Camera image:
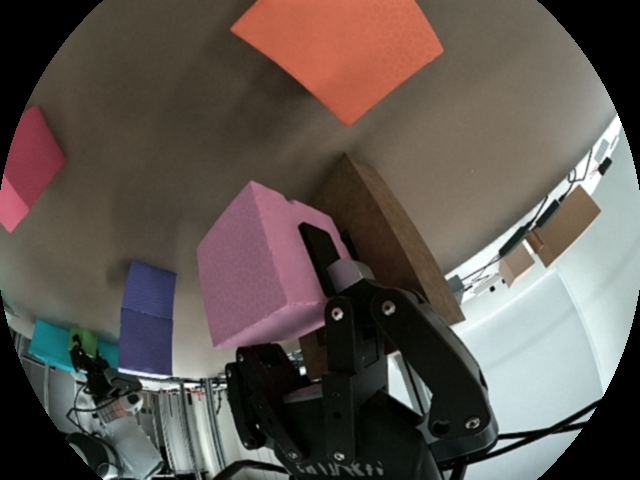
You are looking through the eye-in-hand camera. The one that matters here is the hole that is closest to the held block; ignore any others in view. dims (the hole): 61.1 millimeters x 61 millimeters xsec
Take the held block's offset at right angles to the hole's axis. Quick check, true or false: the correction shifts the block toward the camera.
True
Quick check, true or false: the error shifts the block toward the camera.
False
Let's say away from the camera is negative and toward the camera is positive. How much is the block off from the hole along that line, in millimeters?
-3.4 mm
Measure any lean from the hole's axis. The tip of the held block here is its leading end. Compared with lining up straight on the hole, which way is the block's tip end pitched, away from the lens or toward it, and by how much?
Away from the lens, 19°
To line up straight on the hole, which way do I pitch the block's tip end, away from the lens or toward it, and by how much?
Toward the lens, 19°
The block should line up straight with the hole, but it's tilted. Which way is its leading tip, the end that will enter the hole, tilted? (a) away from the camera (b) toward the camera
a
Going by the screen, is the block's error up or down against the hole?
The error is up on the screen.
